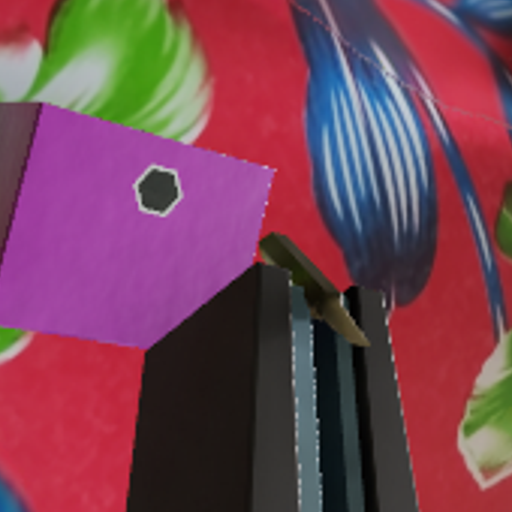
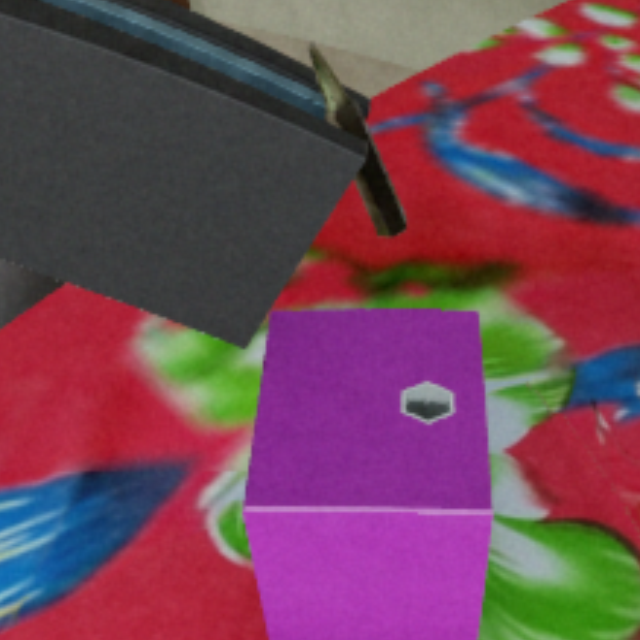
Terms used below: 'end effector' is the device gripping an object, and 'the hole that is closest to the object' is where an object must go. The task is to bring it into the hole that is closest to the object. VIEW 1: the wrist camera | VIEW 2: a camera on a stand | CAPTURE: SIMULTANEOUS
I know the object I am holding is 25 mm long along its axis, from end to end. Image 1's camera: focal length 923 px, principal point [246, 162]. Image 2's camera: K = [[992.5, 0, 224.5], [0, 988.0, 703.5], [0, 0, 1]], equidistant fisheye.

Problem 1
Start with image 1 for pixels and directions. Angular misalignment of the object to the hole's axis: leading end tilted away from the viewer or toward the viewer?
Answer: Away

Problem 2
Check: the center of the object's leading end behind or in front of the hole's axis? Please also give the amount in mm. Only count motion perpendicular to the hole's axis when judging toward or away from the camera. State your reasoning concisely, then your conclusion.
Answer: Image 1: leading end at [273, 245], hole at [158, 190]
Image 2: leading end at [393, 229], hole at [427, 402]
Let g be the gap along the axis, d the offset away from image 1's camera, and s the offset downward in image 1
s ≈ 4.1 mm
In image 1 it looks 15.5 mm out along the axis: 0.43 g + 0.9 d - 0.03 s = 15.5
In image 2 it looks 20.9 mm out along the axis: 0.72 g - 0.7 d - 0.03 s = 20.9
Solving: g = 31.5 mm, d = 2.3 mm
=> Behind, 2.3 mm

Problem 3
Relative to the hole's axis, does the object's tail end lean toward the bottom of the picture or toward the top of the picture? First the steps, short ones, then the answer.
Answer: Leading end at [273, 245]
20 mm back along its center line: [339, 319]
If it were straight, that would be at [371, 268]
The difference has a component of 56.6 px toward the bottom of the picture
At about 9.29 px/mm, that's 56.6 / 9.29 = 6.1 mm
Its tail end leans asin(6.1 / 20) = 18° that way, so its leading end points toward the top of the picture
=> Down

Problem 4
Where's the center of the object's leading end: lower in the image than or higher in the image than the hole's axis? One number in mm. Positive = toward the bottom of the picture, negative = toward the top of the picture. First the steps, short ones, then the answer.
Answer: Leading end at [273, 245], hole at [158, 190]
Gap along the axis ≈ 31.5 mm
Pushed straight in, it lands at [165, 219]
Its miss has a component of 26.4 px toward the bottom of the picture
Scale that way ≈ 6.43 px/mm
Offset = 26.4 / 6.43 = 4.1 mm
=> 4.1
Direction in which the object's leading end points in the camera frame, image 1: [-0.33, -0.32, 0.89]
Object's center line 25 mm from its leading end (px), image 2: [310, 45]
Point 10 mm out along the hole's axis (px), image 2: [428, 349]
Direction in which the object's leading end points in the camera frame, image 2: [0.43, 0.54, 0.72]
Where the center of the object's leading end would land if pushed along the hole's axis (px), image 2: [399, 413]

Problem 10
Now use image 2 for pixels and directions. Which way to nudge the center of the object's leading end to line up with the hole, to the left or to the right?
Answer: Right

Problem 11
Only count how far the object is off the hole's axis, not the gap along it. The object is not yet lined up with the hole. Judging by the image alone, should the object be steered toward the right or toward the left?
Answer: Toward the right
